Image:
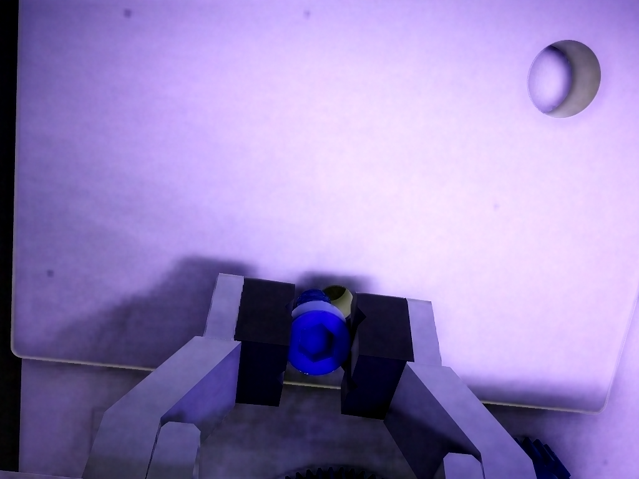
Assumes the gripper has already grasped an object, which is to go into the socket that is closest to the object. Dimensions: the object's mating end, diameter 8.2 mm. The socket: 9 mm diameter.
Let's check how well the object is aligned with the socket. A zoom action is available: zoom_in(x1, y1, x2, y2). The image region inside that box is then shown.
zoom_in(250, 260, 400, 410)
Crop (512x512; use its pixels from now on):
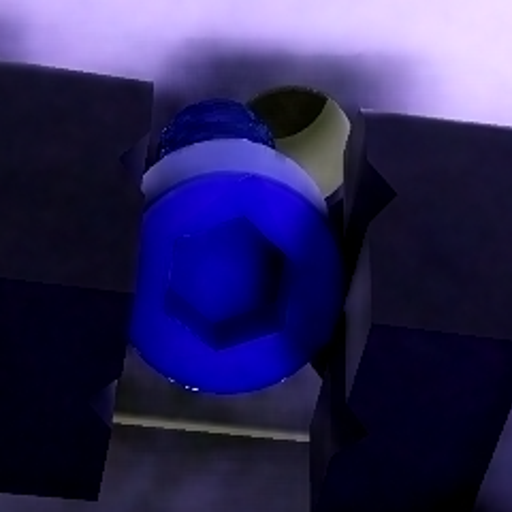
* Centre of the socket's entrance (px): [289, 148]
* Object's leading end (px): [216, 157]
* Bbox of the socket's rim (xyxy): [226, 88, 353, 208]
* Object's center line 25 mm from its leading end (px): [231, 263]
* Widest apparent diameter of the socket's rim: 127 px
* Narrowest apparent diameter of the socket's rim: 119 px
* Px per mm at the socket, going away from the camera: 13.3
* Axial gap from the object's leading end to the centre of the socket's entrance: 3 mm
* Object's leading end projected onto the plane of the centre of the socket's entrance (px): [213, 140]
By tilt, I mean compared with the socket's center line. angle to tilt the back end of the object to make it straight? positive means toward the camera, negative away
-7°
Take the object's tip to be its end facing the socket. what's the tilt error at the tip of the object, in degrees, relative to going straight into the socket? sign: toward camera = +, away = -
-7°
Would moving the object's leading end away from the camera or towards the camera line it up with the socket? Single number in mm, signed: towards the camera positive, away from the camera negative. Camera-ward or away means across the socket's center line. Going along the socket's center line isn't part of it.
-2
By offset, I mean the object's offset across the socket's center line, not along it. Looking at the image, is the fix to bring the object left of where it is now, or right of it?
The fix is to bring it right.
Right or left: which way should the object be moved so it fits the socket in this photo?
right
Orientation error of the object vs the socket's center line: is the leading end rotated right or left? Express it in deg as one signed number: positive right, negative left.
0
